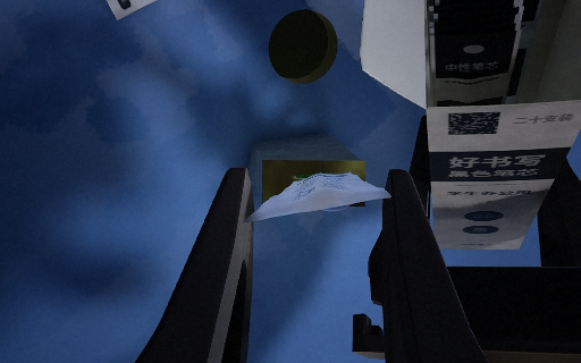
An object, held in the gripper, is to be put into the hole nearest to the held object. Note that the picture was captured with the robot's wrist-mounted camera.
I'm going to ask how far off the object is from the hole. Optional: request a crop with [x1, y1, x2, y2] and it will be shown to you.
[260, 130, 380, 250]
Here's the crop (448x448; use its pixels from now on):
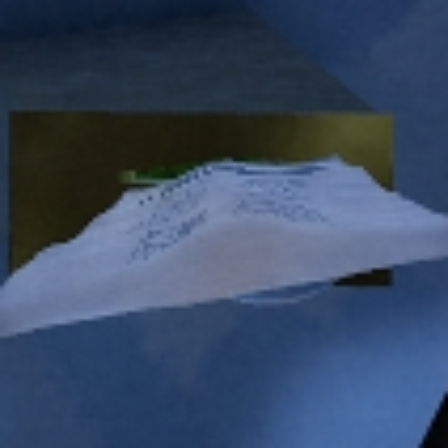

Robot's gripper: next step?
It's lined up and straight, so push it straight in.

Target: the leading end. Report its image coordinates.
(234, 174)

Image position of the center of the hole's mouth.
(236, 172)

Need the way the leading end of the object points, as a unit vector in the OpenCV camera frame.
[0.06, -0.04, 1.00]

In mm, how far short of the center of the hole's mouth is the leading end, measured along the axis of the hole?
Hard to tell when looking along the axis: probably 17 to 48 mm. A side view would settle it.

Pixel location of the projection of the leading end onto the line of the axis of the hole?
(238, 177)

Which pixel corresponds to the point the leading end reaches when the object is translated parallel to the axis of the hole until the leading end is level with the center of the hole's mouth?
(231, 169)

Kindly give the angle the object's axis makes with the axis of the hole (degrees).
1
